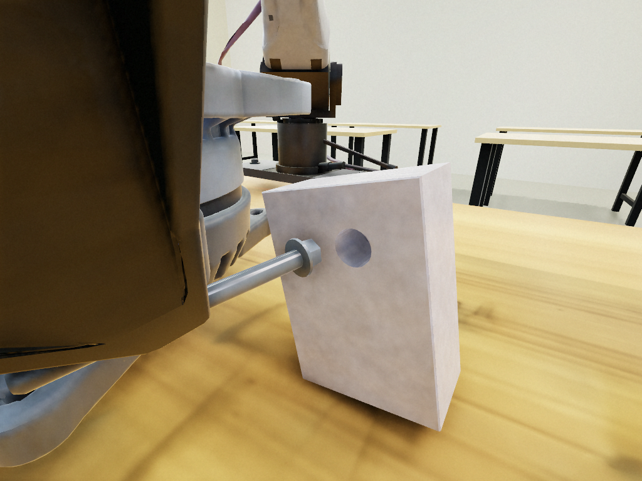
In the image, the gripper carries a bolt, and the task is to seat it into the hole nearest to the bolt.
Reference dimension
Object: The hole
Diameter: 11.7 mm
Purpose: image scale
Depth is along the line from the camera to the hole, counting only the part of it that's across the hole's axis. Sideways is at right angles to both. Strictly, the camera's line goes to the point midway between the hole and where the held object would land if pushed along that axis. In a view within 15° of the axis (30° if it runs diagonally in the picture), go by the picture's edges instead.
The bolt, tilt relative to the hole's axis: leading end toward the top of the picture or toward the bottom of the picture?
Down
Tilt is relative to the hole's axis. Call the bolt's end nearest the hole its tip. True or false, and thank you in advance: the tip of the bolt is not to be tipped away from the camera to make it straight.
False
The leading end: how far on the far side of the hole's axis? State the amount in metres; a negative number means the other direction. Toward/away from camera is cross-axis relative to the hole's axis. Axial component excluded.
0.0044
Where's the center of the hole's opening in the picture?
[352, 248]
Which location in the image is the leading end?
[314, 251]
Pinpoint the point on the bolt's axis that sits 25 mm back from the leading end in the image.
[229, 287]
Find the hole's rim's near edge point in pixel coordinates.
[367, 239]
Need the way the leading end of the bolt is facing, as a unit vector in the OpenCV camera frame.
[0.73, -0.30, 0.62]
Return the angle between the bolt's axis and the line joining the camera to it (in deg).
54
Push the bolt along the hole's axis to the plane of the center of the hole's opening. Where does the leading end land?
[333, 240]
